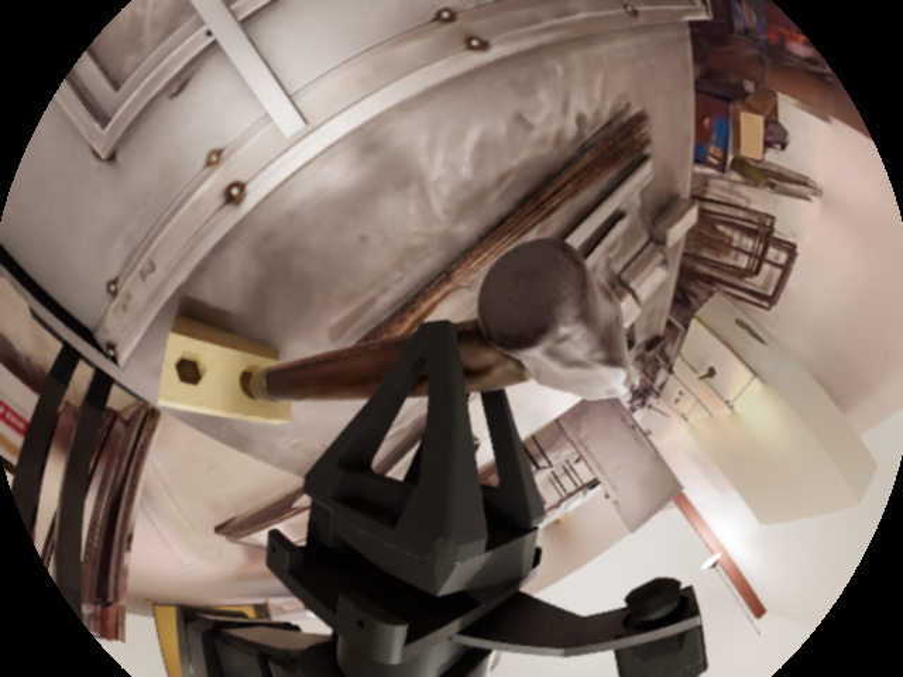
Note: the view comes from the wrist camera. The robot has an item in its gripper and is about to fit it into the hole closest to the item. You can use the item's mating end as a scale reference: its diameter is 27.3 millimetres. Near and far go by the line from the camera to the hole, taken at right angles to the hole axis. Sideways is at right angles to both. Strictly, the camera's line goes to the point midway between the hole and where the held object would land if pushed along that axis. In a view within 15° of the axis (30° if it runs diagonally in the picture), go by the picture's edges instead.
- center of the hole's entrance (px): (255, 381)
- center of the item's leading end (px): (263, 385)
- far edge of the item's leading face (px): (275, 378)
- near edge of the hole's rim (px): (241, 389)
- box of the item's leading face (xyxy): [249, 369, 277, 401]
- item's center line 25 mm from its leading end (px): (275, 383)
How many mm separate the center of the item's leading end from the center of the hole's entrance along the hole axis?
Unclear from this far: probably 10 to 41 mm. A closer look would settle it.
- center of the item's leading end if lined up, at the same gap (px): (262, 377)
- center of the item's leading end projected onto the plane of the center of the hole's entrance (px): (256, 388)
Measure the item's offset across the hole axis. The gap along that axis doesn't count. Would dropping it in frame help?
No
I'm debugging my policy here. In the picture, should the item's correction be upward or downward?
Upward
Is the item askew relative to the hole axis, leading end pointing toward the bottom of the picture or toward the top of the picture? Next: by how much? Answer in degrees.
up, 7°
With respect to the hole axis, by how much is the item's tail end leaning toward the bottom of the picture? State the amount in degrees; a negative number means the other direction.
7
